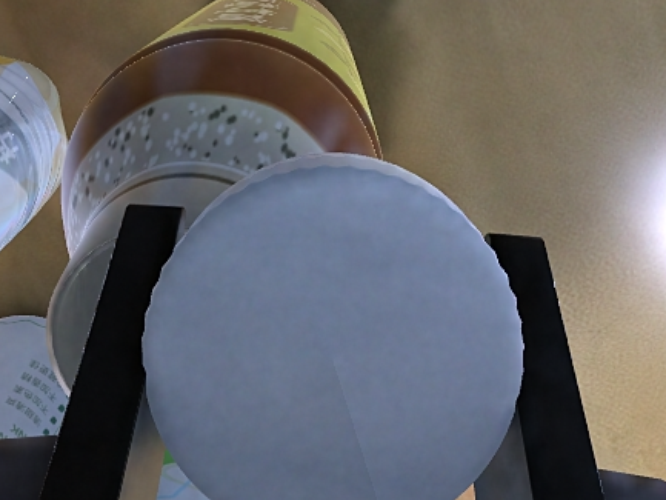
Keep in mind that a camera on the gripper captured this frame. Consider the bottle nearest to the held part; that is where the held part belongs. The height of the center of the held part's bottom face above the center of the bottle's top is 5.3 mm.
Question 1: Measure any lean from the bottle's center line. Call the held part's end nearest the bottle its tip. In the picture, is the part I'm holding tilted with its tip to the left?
No
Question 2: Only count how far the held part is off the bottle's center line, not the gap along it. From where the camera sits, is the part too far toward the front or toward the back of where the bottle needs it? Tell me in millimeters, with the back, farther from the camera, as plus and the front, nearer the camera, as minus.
-9.2 mm
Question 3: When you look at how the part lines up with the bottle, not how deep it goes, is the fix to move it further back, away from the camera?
Yes
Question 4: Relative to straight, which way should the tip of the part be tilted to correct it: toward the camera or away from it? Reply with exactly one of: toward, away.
toward
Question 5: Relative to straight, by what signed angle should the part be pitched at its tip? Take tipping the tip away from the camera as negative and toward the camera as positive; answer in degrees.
+11°
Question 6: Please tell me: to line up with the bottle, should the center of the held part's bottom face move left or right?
left
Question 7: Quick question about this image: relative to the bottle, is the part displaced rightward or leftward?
It's displaced rightward.
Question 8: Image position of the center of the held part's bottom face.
[332, 316]
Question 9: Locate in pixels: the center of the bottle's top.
[173, 340]
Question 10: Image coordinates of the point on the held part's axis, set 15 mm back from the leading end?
[333, 358]
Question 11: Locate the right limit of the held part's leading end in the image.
[494, 343]
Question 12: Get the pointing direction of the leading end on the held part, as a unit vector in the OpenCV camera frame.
[-0.01, -0.05, 1.00]
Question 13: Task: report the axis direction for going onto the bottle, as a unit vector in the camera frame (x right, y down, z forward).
[-0.02, -0.25, 0.97]
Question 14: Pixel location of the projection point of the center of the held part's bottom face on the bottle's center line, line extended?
[166, 362]
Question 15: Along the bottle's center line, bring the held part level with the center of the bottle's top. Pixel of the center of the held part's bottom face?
[331, 296]
